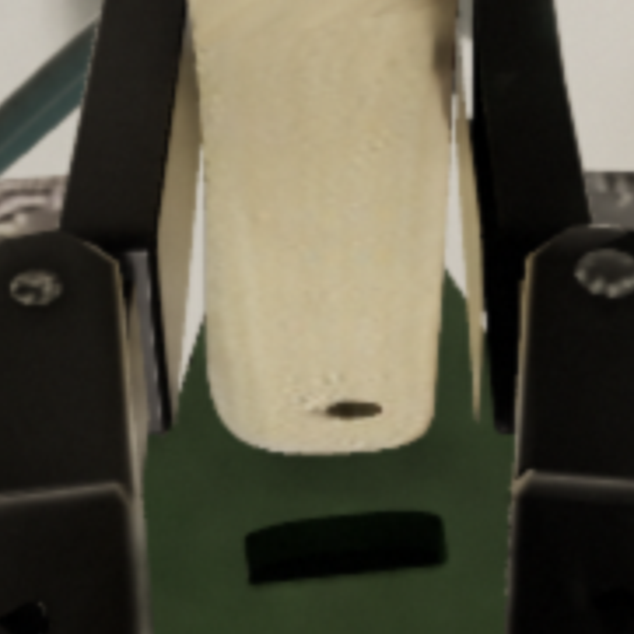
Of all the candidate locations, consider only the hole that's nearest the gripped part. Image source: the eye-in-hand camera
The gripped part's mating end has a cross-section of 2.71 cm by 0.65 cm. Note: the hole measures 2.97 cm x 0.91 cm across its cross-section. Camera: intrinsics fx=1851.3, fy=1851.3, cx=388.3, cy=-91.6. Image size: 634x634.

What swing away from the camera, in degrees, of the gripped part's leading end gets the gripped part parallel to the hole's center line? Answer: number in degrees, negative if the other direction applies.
-7
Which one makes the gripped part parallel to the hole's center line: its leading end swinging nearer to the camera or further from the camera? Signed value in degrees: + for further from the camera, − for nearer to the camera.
-7
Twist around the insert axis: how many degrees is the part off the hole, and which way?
5°, clockwise
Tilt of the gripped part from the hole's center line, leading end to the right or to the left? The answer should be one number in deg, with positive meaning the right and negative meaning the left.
1
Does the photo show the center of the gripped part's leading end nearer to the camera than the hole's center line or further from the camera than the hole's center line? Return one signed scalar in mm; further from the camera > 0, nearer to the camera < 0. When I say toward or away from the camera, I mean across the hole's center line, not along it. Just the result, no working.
2.5
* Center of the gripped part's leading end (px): [329, 433]
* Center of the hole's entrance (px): [345, 544]
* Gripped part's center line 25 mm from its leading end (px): [325, 369]
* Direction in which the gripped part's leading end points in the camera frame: [-0.01, 0.56, 0.83]
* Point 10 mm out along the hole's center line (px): [344, 516]
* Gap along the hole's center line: 31.7 mm
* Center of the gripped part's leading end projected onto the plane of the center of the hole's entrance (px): [331, 528]
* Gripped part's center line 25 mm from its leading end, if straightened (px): [326, 345]
